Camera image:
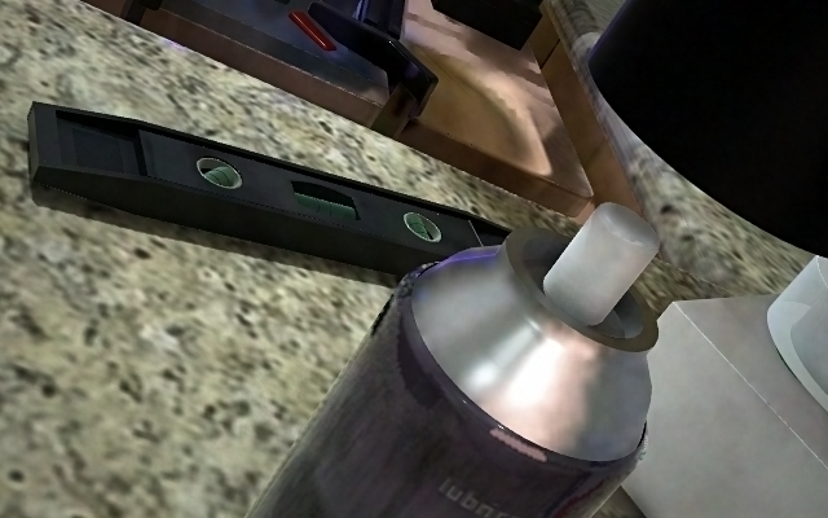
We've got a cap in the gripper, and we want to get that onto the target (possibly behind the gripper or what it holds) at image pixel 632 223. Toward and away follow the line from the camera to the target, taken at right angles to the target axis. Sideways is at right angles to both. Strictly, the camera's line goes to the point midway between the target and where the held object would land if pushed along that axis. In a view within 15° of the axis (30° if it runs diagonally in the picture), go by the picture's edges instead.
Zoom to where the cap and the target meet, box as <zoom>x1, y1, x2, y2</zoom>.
<zoom>468, 20, 828, 380</zoom>
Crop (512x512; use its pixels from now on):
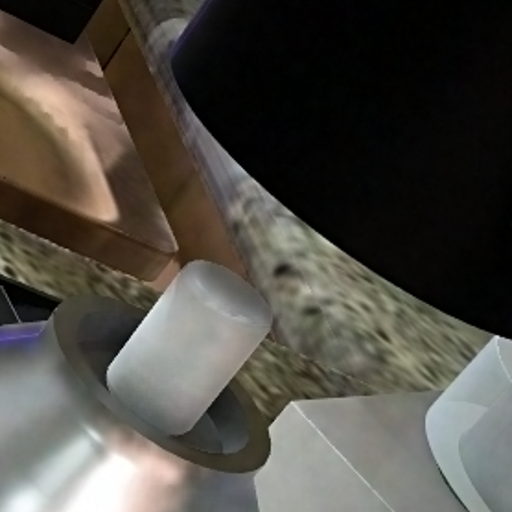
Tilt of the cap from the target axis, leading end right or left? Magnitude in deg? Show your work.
Leading end at (371, 182)
20 mm back along its center line: (494, 26)
If it were straight, that would be at (495, 27)
The difference has a component of 0.8 px left
At about 10.1 px/mm, that's 0.8 / 10.1 = 0.1 mm
Its back end leans asin(0.1 / 20) = 0° that way
Final answer: 0 degrees
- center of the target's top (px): (233, 289)
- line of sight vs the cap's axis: 75 degrees
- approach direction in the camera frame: [-0.49, 0.73, 0.48]
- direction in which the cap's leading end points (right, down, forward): [-0.48, 0.73, 0.48]
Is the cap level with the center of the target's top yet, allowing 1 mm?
no
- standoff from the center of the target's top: 18.6 mm
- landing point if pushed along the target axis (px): (268, 311)
